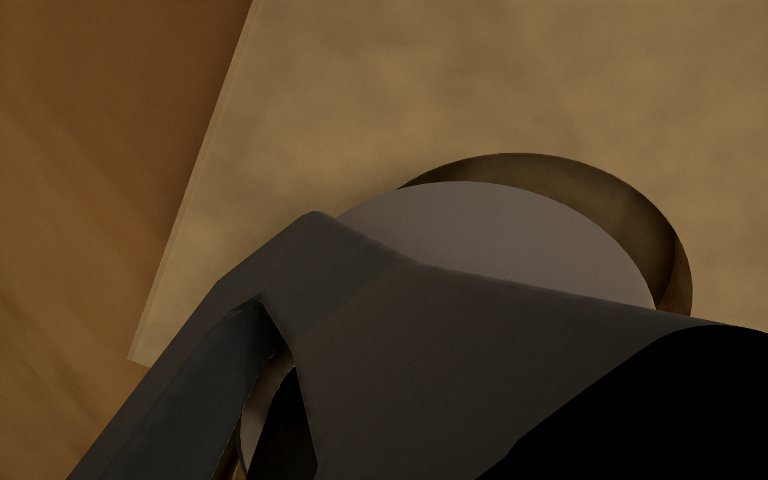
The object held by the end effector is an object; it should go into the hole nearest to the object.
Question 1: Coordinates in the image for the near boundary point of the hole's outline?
(510, 152)

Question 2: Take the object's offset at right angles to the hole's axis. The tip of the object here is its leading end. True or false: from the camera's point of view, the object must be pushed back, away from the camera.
True

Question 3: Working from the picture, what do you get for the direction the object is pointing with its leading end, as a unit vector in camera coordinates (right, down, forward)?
[0.10, -0.52, 0.85]

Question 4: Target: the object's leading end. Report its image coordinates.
(460, 348)

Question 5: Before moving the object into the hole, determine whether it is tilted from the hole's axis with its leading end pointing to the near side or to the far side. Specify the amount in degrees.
Far side, 0.9°

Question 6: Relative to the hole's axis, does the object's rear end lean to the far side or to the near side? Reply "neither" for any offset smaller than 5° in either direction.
neither

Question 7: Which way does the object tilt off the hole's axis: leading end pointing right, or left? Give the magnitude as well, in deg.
Right, 0.2°

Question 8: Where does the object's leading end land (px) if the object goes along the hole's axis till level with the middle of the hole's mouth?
(462, 292)

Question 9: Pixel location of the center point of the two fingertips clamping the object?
(318, 275)
